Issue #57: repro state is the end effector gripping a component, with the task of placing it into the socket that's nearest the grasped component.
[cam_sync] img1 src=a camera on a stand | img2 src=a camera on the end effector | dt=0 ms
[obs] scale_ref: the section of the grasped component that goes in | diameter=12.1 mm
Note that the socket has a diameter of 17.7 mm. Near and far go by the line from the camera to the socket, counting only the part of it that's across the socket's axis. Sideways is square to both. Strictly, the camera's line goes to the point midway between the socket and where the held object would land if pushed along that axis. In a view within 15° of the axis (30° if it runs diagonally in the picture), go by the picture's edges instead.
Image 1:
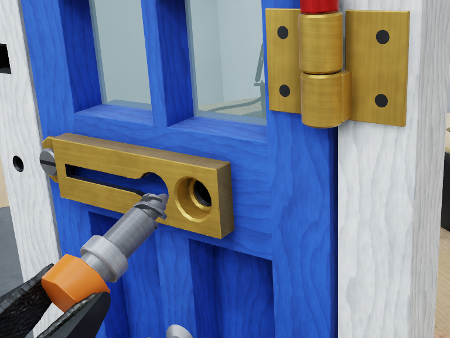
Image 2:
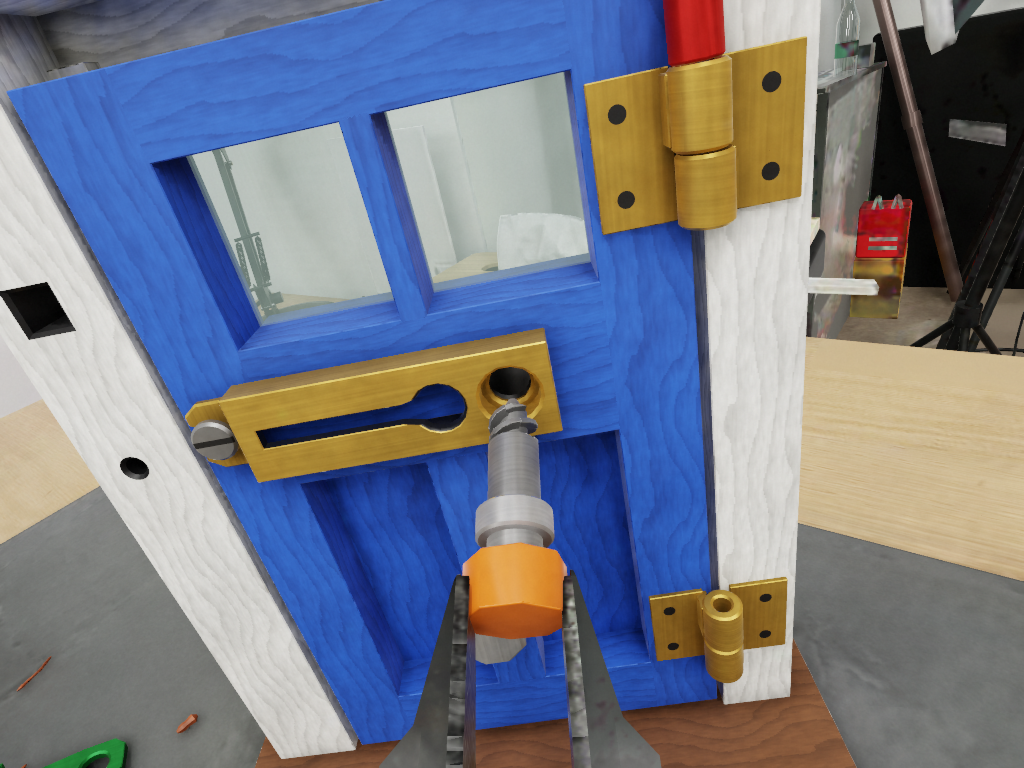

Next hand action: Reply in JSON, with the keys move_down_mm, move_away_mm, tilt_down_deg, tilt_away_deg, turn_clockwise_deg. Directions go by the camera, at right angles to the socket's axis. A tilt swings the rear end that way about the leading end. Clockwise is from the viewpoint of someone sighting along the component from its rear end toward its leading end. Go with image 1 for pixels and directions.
{"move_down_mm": 6.3, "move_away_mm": 6.5, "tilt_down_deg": -16, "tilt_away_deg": -15, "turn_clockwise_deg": 0}
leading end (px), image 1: (166, 195)
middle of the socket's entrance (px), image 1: (193, 199)
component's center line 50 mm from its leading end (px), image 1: (73, 290)
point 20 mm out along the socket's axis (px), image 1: (160, 217)
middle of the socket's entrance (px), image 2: (510, 395)
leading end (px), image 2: (512, 400)
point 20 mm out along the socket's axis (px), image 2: (510, 434)
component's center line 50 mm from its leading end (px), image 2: (515, 596)
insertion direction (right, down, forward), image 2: [-0.01, -0.48, 0.88]
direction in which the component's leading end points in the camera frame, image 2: [-0.01, -0.77, 0.64]
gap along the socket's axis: 18.2 mm
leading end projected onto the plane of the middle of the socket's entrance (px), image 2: (512, 367)
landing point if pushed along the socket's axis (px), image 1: (195, 179)
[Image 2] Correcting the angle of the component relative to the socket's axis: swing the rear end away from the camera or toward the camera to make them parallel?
toward
